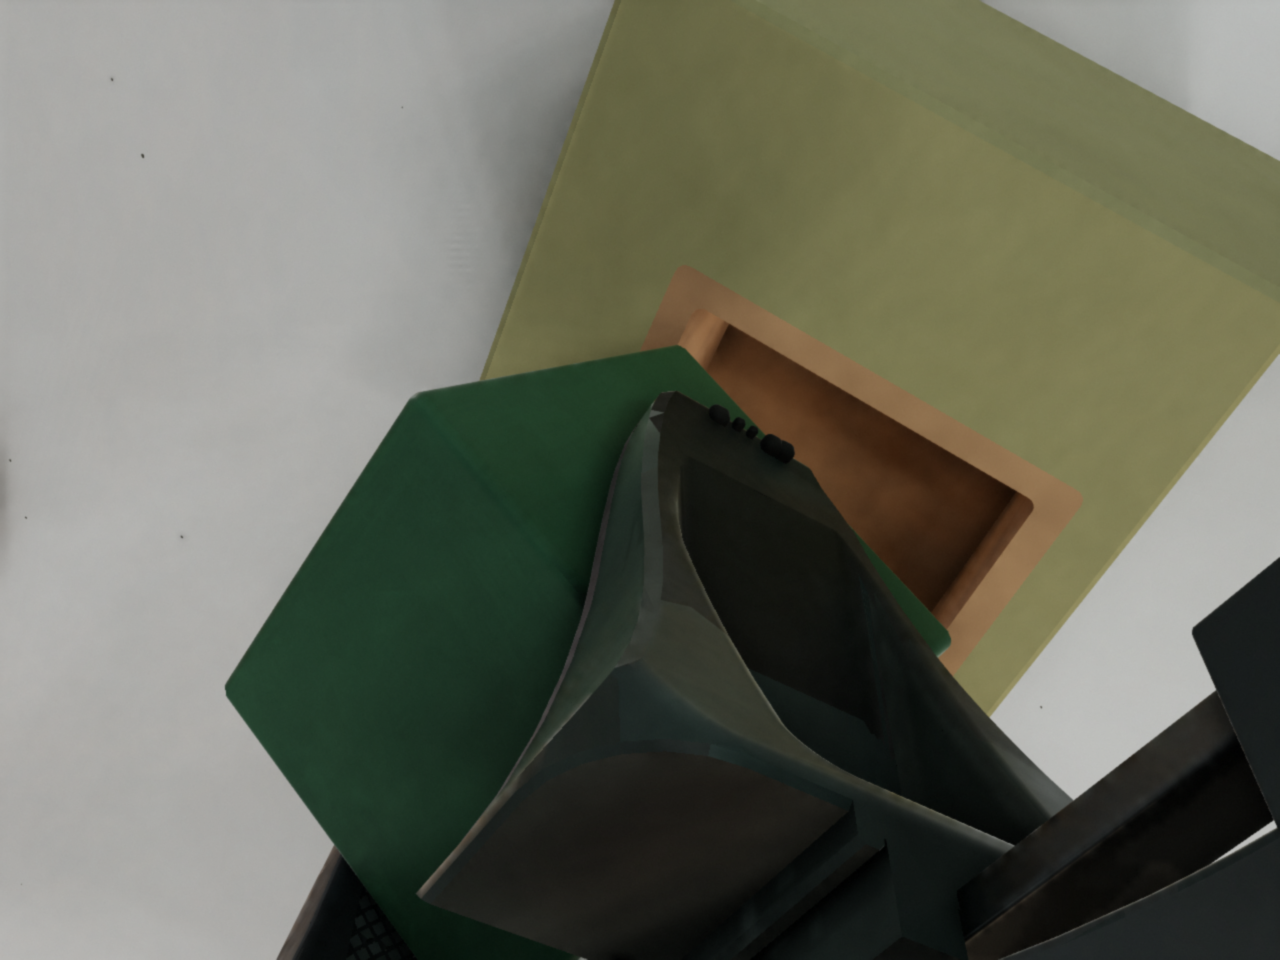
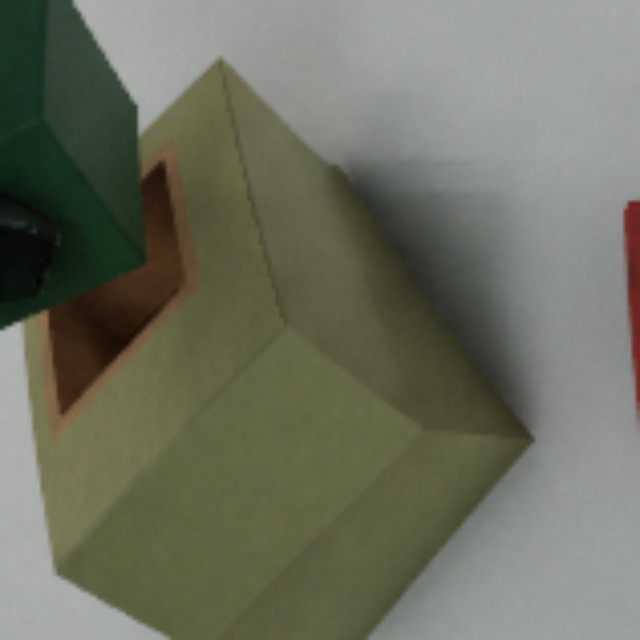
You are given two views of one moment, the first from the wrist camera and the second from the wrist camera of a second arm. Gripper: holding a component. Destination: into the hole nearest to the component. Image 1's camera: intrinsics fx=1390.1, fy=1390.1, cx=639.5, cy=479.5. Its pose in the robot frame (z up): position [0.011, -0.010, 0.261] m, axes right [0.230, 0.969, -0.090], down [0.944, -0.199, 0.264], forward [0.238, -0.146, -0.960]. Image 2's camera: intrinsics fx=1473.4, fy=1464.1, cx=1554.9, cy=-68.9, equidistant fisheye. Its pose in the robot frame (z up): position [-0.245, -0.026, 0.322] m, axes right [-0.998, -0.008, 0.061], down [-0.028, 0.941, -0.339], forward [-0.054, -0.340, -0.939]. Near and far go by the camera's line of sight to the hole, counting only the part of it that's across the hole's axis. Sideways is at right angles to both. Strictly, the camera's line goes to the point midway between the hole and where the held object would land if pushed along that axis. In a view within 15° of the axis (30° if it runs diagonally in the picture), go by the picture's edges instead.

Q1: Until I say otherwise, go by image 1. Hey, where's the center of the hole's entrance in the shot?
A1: (783, 539)
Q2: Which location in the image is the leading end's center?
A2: (700, 609)
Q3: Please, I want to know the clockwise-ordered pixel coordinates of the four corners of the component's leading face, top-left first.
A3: (682, 337), (960, 638), (716, 863), (492, 587)
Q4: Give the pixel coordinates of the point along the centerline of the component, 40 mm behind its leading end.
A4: (502, 708)
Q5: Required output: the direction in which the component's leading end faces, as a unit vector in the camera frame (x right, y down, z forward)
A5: [0.56, -0.18, 0.81]
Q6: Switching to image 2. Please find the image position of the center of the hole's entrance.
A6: (110, 283)
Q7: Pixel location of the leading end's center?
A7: (61, 219)
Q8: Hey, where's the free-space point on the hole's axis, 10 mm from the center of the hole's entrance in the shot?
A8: (82, 259)
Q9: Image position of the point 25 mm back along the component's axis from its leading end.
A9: (9, 148)
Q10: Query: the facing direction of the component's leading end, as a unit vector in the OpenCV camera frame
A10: [-0.20, 0.73, 0.66]
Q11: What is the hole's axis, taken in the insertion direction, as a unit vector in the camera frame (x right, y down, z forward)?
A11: [0.09, 0.67, 0.74]
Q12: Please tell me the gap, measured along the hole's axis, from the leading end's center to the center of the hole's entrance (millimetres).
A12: 20.5 mm
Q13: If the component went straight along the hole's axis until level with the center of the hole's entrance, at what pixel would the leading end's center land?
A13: (119, 269)
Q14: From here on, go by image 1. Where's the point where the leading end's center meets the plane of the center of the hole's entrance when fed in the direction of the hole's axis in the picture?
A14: (755, 532)
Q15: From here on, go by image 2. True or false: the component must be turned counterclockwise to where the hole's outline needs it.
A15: True
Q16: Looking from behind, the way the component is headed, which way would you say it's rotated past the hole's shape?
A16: Clockwise.
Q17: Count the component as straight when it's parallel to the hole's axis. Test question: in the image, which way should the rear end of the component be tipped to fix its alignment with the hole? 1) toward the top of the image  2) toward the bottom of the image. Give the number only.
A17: 2
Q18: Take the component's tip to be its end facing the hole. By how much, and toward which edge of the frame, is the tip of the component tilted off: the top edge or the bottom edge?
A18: 9.3° toward the bottom edge
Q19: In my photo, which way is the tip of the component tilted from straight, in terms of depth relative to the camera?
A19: Away from the camera
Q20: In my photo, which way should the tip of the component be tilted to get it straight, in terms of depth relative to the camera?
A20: Toward the camera
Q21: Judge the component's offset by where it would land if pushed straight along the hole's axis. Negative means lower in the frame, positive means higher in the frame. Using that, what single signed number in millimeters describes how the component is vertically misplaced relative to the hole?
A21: +4.1 mm
